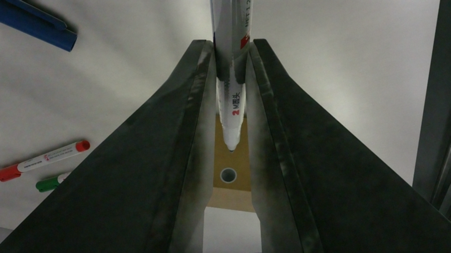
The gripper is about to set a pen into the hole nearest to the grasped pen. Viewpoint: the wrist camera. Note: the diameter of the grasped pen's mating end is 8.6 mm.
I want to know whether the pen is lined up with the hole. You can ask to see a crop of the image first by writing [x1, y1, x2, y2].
[180, 90, 280, 190]
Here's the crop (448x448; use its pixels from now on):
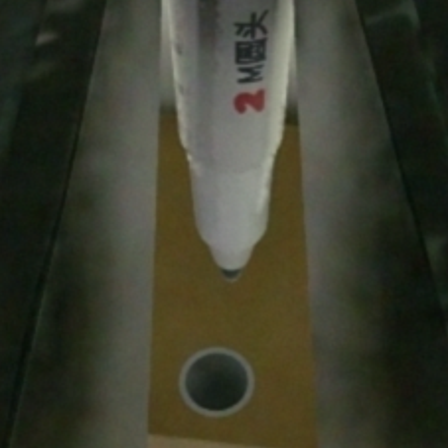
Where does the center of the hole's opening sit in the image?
(216,381)
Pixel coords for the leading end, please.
(231,276)
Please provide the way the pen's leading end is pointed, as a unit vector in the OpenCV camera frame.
[0.02, 0.48, 0.87]
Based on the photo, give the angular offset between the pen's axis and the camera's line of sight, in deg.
23.4
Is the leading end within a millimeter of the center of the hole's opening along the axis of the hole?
no
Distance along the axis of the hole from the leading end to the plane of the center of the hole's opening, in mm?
31.0 mm
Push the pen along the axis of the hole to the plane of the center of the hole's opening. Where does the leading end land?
(235,381)
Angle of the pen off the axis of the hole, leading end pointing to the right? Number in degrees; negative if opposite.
-0.6
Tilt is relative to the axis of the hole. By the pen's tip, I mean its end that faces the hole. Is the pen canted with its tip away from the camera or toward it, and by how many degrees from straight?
Tip away from the camera, 6.3°
